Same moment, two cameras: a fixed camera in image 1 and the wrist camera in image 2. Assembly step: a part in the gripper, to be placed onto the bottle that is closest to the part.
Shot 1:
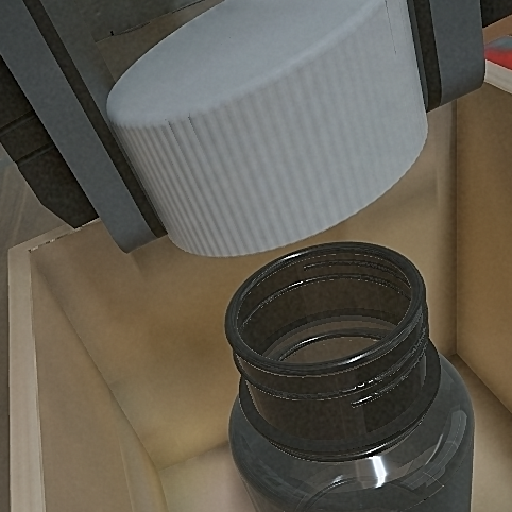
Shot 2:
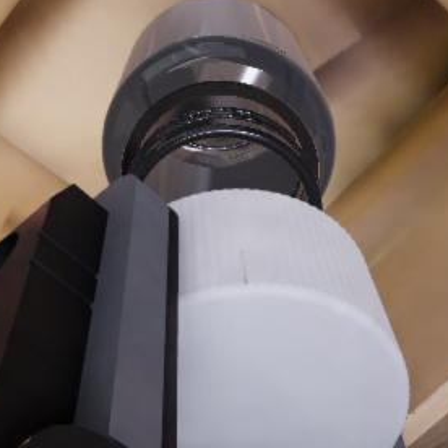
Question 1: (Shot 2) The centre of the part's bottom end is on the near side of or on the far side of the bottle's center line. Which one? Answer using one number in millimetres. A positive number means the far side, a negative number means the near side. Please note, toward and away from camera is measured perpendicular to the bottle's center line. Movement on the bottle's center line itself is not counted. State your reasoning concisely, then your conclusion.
Shot 2: leading end at x=231, y=308, bottle at x=222, y=222
Shot 1: leading end at x=285, y=172, bottle at x=318, y=298
Let g be the gap along the axis, d the offset away from shot 2's camera, and s the offset to the right in shot 2
s ≈ 0.7 mm
In shot 2 it looks 11.2 mm out along the axis: 0.47 g + 0.88 d - 0.01 s = 11.2
In shot 1 it looks 17.9 mm out along the axis: 0.79 g + 0.33 d - 0.52 s = 17.9
Solving: g = 22.9 mm, d = 0.5 mm
Answer: +0.5
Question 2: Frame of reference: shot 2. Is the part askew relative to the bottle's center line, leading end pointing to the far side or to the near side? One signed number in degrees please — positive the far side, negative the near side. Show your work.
Leading end at x=231, y=308
10 mm back along its center line: x=238, y=364
If it were straight, that would be at x=234, y=357
The difference has a component of 7.3 px to the far side
At about 6.91 px/mm, that's 7.3 / 6.91 = 1.1 mm
Its back end leans asin(1.1 / 10) = 6° that way, so its leading end points to the near side
Answer: -6
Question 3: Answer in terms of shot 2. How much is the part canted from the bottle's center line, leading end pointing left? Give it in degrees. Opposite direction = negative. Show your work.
Leading end at x=231, y=308
10 mm back along its center line: x=238, y=364
If it were straight, that would be at x=234, y=357
The difference has a component of 3.9 px right
At about 8.49 px/mm, that's 3.9 / 8.49 = 0.5 mm
Its back end leans asin(0.5 / 10) = 3° that way, so its leading end points left
Answer: +3
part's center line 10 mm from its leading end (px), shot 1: x=261, y=101
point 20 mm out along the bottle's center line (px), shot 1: x=296, y=188
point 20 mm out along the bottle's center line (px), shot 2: x=225, y=292
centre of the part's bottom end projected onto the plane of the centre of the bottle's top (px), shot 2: x=227, y=225
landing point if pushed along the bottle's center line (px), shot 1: x=313, y=301
